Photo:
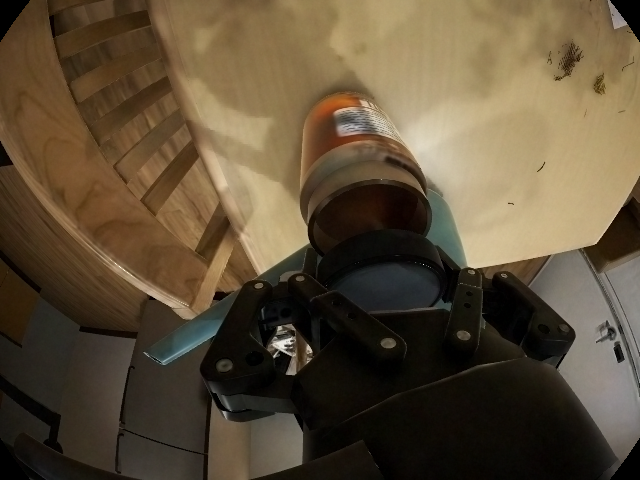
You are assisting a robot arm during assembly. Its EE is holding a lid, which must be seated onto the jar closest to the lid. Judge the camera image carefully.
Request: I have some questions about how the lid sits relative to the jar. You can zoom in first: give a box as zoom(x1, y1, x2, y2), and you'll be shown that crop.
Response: zoom(240, 130, 500, 390)
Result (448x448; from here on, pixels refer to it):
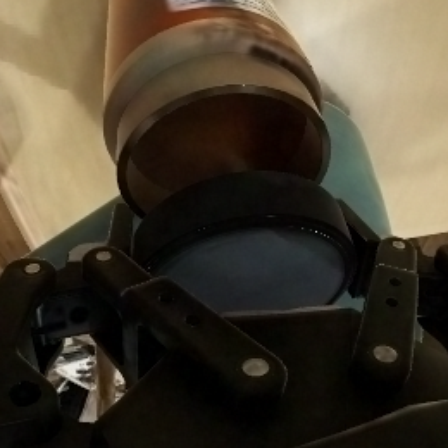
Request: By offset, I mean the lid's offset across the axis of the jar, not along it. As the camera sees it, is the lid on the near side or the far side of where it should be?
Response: the far side
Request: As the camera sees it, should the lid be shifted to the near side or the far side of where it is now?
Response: the near side
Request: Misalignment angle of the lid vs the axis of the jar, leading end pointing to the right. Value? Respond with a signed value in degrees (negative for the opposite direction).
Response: 0
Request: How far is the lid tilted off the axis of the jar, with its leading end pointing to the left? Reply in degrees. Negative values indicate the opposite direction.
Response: 0
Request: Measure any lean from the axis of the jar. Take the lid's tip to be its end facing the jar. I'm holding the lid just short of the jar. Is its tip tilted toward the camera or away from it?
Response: Away from the camera.
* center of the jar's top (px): (226,174)
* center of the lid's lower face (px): (239,250)
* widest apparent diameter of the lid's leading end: 215 px
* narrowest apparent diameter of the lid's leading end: 132 px
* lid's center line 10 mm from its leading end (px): (243,274)
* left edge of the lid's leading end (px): (135,269)
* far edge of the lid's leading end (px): (249,302)
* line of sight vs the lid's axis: 54°
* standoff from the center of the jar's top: 8 mm
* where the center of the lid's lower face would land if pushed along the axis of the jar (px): (235,230)
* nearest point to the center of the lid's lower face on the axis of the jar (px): (231,195)
